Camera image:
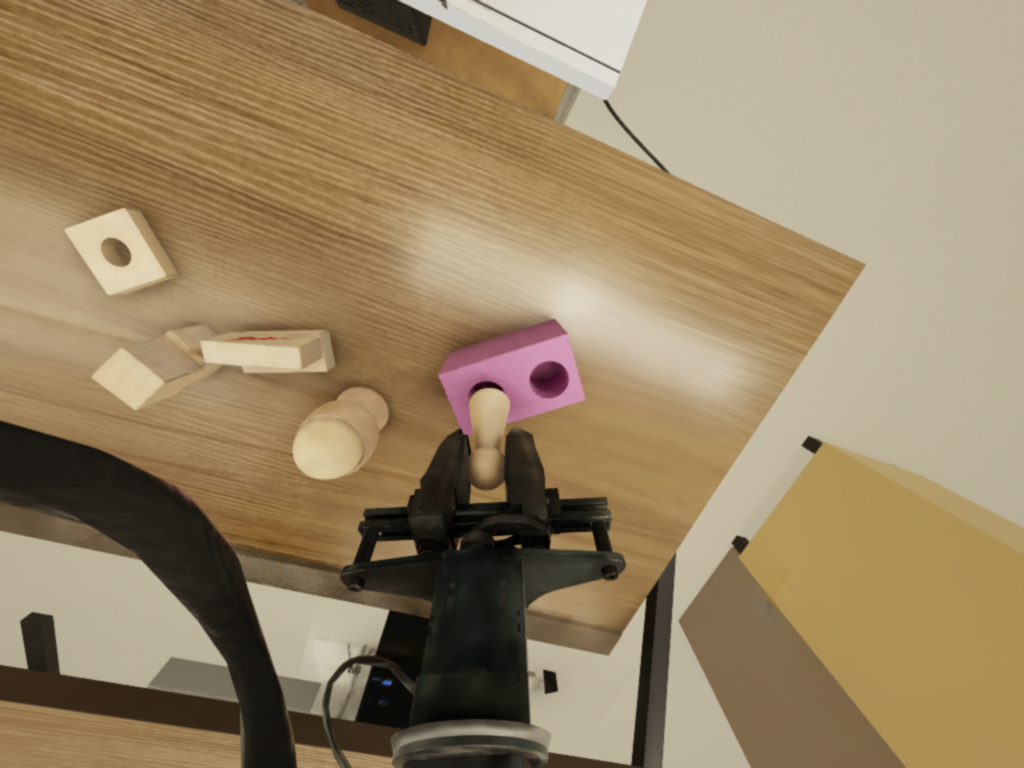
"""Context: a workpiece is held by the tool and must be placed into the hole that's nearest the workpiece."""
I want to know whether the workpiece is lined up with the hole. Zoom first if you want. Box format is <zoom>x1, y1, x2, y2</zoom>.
<zoom>400, 330, 580, 510</zoom>
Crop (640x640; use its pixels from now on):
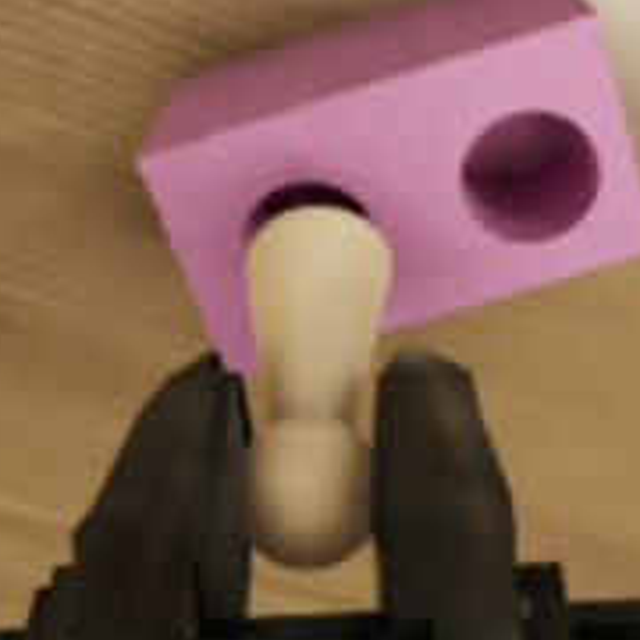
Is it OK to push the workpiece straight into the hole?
No. Swing the workpiece's back end 14° closer to the camera, pivoting on its leading end. Move the workpiece 2 mm left and 4 mm farther from the camera. Then guide it straight in.
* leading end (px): [319, 265]
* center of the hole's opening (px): [309, 247]
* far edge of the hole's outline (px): [304, 310]
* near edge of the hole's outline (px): [314, 182]
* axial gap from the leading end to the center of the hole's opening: 16 mm
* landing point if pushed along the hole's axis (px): [321, 228]
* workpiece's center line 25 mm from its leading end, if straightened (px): [314, 332]
